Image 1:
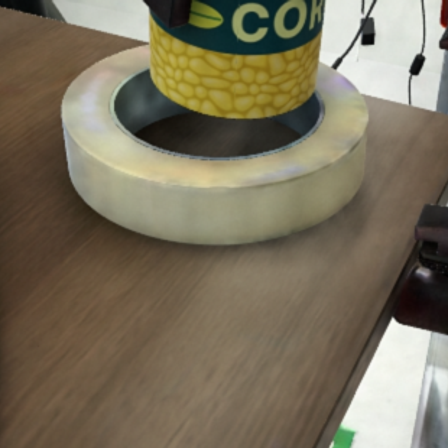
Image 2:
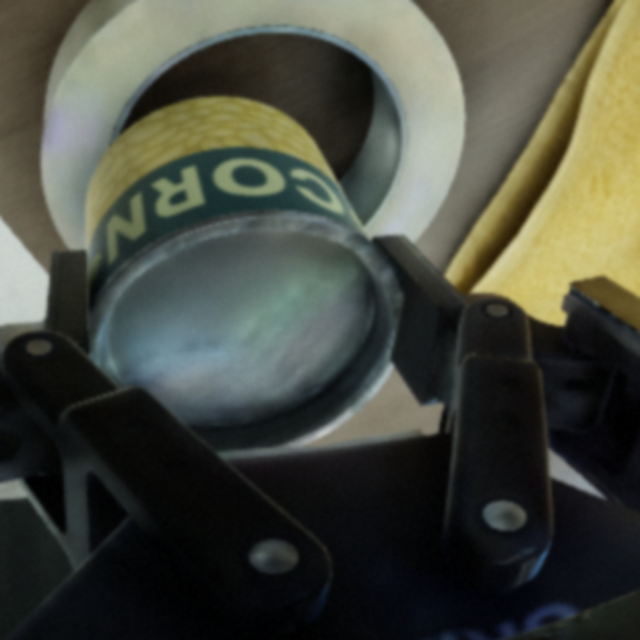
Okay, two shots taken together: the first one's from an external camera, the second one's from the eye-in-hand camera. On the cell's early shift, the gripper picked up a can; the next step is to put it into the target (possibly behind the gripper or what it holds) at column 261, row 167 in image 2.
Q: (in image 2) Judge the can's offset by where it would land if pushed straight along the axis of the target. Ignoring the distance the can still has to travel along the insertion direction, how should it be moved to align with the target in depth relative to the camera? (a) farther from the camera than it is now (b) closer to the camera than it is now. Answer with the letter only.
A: b
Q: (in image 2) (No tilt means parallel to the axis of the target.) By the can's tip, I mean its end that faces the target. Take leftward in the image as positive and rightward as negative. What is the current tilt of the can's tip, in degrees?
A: 2°
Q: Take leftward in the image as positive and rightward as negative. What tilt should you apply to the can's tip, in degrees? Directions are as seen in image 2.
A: -2°
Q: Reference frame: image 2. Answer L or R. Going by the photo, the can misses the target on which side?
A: L
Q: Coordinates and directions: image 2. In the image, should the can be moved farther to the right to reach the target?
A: Yes
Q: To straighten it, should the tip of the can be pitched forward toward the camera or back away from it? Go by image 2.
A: The tip should be pitched forward toward the camera.
